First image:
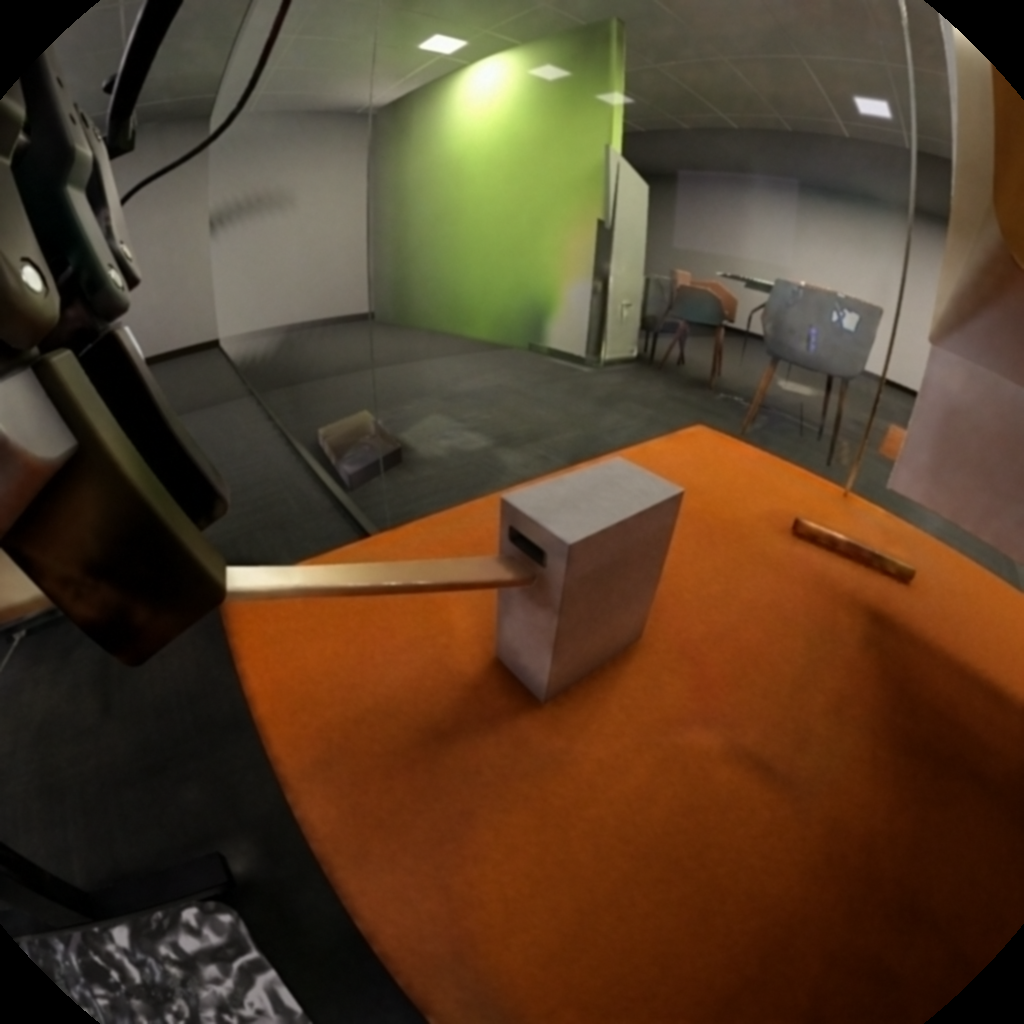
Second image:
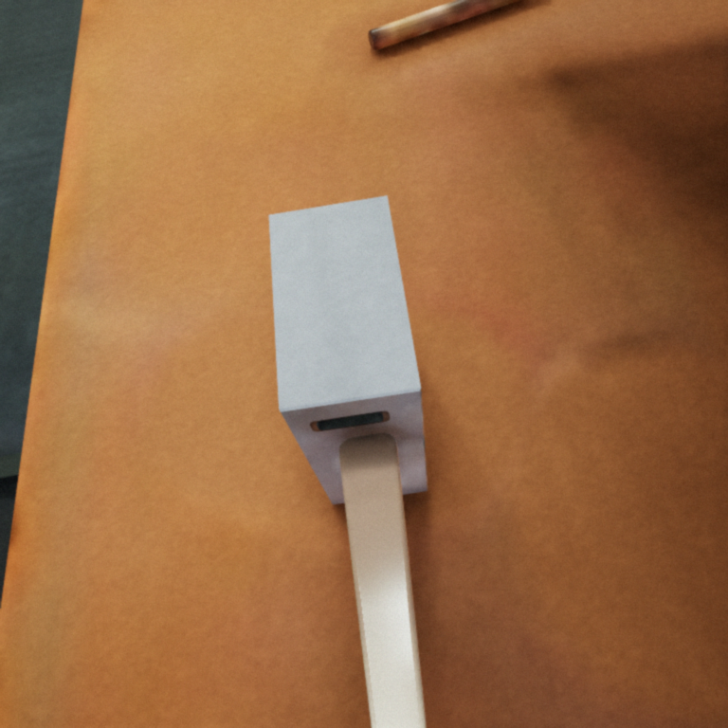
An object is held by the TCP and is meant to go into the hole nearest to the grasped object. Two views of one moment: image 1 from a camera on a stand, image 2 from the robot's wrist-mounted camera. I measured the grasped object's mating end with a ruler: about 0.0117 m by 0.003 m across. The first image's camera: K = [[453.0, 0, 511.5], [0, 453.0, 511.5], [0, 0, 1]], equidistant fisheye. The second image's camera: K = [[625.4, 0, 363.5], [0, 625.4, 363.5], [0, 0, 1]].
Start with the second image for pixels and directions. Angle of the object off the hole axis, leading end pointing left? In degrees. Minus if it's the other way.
-1

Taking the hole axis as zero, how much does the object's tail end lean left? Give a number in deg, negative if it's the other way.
+1

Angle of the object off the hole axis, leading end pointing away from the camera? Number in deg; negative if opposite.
+21

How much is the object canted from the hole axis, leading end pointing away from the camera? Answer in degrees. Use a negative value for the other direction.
+21

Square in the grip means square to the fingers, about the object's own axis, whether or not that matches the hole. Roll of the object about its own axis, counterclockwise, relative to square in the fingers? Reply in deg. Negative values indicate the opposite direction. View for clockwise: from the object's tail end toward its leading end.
+1

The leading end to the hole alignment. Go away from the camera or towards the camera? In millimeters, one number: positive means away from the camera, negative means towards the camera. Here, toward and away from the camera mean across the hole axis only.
-4.9

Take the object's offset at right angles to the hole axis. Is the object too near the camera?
No

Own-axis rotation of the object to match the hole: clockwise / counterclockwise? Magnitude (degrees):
0°

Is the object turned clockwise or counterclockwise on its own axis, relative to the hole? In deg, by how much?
0°

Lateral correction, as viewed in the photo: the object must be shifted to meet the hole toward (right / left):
Left

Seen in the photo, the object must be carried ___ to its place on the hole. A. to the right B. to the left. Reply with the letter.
B
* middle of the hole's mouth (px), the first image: [527, 546]
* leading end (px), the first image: [526, 569]
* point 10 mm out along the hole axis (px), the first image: [495, 559]
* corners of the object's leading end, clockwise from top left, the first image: [514, 554], [541, 575], [537, 585], [511, 564]
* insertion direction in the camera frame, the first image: [0.79, -0.29, 0.54]
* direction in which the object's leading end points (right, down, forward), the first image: [0.71, 0.04, 0.70]
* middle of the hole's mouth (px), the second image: [350, 421]
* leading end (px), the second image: [366, 438]
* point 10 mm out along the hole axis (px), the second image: [355, 469]
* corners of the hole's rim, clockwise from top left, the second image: [315, 422], [382, 412], [384, 421], [319, 430]
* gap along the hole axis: 2.0 mm
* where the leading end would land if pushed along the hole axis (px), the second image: [365, 429]
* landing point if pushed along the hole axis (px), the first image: [531, 566]

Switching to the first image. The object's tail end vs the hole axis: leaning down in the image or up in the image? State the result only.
up

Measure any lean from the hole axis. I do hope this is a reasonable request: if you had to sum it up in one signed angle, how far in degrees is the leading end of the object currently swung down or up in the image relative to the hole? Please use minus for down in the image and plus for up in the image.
-14°
